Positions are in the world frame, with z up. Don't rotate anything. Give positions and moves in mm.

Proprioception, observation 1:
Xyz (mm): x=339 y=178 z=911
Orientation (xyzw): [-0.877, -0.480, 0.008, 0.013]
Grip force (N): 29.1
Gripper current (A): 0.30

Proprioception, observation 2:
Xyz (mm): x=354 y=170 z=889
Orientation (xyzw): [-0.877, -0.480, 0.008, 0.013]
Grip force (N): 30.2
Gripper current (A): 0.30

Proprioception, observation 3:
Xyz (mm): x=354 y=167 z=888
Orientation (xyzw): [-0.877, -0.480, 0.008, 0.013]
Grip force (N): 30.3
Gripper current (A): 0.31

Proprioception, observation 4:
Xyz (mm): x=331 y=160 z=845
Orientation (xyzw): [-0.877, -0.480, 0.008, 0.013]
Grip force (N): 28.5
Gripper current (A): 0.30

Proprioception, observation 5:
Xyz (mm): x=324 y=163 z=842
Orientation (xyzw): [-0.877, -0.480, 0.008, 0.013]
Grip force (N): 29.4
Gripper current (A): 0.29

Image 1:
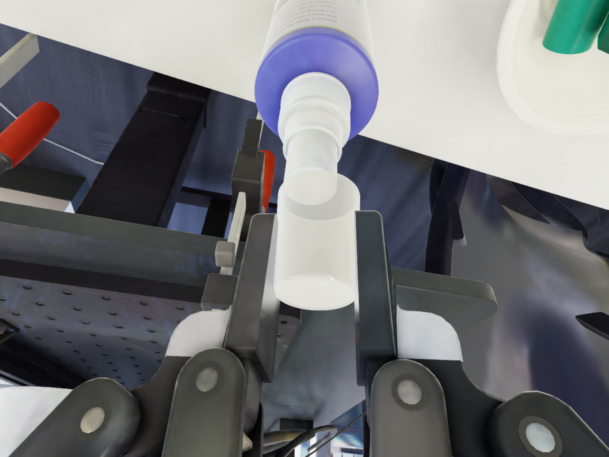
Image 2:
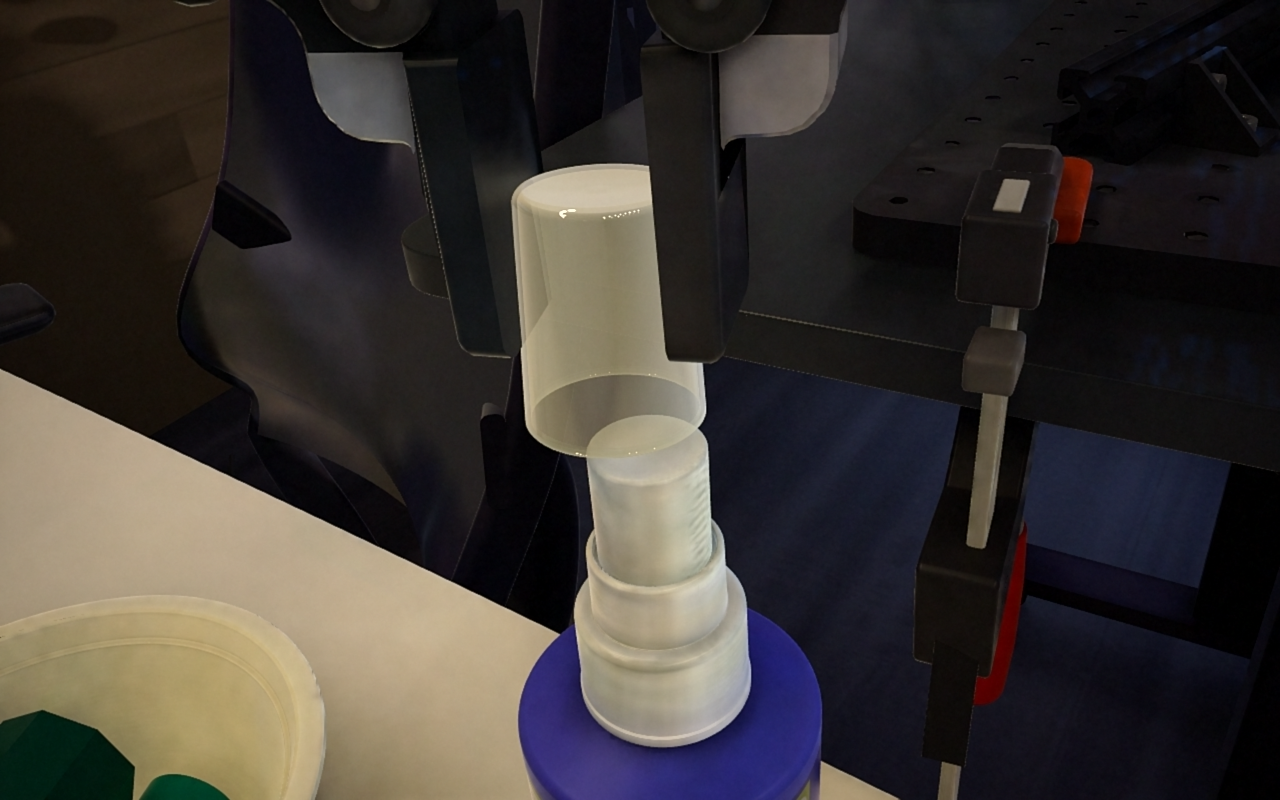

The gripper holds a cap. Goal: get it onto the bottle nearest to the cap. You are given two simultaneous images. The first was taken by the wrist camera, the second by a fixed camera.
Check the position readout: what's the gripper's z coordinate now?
842
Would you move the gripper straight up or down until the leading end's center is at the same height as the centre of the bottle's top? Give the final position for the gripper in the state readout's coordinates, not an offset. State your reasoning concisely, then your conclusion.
Now at x=324 y=163 z=842
Move by x=0 y=0 z=-7
x: 324 + 0 = 324
y: 163 + 0 = 163
z: 842 - 7 = 835
Answer: x=324 y=163 z=835
